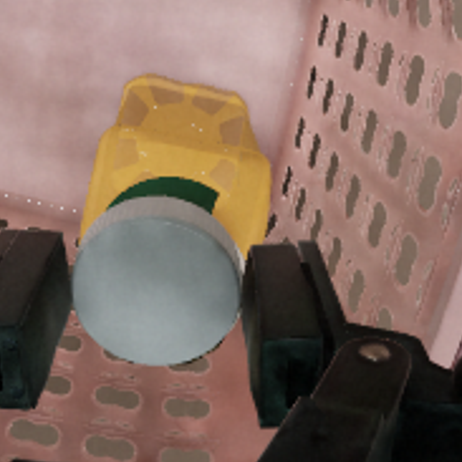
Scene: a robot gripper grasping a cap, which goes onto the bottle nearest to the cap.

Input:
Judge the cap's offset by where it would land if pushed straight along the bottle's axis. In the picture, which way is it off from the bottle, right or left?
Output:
left

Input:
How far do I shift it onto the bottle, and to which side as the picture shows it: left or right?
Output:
3.0 mm to the right

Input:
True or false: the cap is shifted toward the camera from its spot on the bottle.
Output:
True
